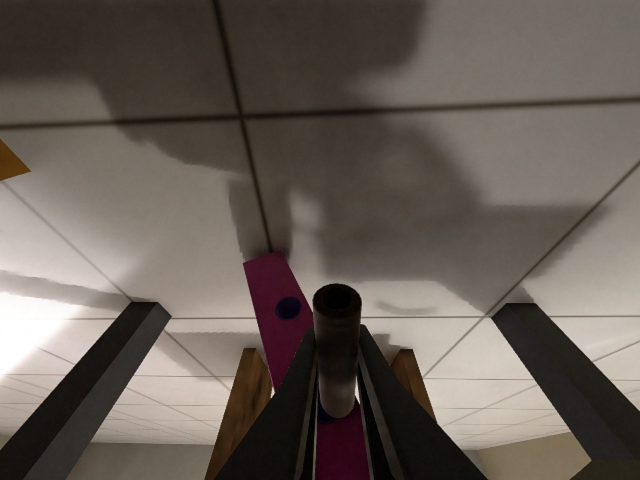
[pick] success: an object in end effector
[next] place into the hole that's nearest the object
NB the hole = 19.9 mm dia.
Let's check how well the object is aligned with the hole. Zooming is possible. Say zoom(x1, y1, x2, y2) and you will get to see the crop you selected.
zoom(260, 300, 400, 440)
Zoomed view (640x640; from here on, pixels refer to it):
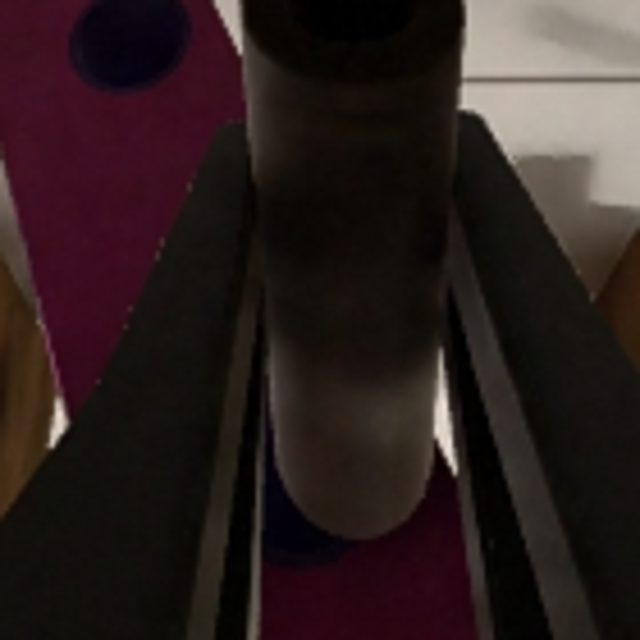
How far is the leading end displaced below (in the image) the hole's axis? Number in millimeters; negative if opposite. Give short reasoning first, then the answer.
Leading end at (352, 443), hole at (298, 449)
Gap along the axis ≈ 8.1 mm
Pushed straight in, it lands at (352, 460)
Its miss has a component of 11.3 px toward the bottom of the picture
Scale that way ≈ 9.77 px/mm
Offset = 11.3 / 9.77 = 1.2 mm
=> 1.2
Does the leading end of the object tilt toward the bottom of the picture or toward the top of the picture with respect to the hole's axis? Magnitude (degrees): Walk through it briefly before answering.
Leading end at (352, 443)
50 mm back along its center line: (351, 181)
If it were straight, that would be at (359, 294)
The difference has a component of 117.8 px toward the top of the picture
At about 11.62 px/mm, that's 117.8 / 11.62 = 10.1 mm
Its back end leans asin(10.1 / 50) = 12° that way, so its leading end points toward the bottom of the picture
=> 12° down
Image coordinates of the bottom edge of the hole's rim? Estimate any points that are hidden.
(300, 553)
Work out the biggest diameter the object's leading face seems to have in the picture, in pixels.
187
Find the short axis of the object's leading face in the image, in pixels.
155
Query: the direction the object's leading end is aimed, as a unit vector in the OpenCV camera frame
[0.04, 0.89, 0.46]
